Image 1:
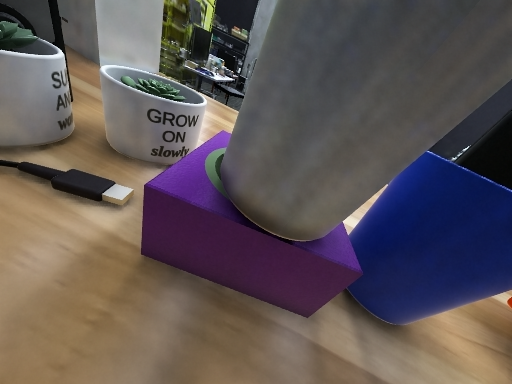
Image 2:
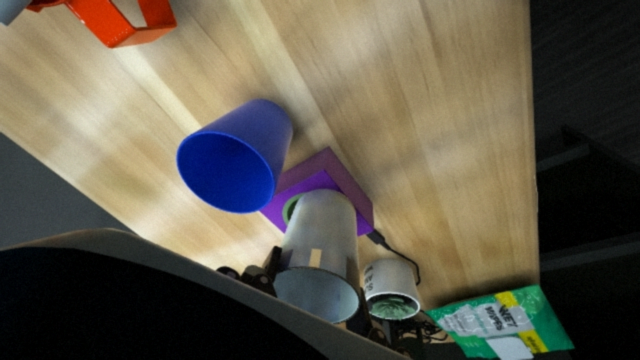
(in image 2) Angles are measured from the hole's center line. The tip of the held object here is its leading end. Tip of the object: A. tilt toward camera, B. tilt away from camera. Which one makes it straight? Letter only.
A

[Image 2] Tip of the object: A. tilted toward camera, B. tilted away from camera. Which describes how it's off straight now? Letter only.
B

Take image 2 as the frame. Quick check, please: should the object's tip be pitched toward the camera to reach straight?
Yes

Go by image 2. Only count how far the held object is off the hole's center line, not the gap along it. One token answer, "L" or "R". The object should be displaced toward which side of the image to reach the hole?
L

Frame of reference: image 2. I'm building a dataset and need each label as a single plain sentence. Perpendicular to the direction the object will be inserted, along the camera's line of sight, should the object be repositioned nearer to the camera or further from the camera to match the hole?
It should be repositioned further from the camera.
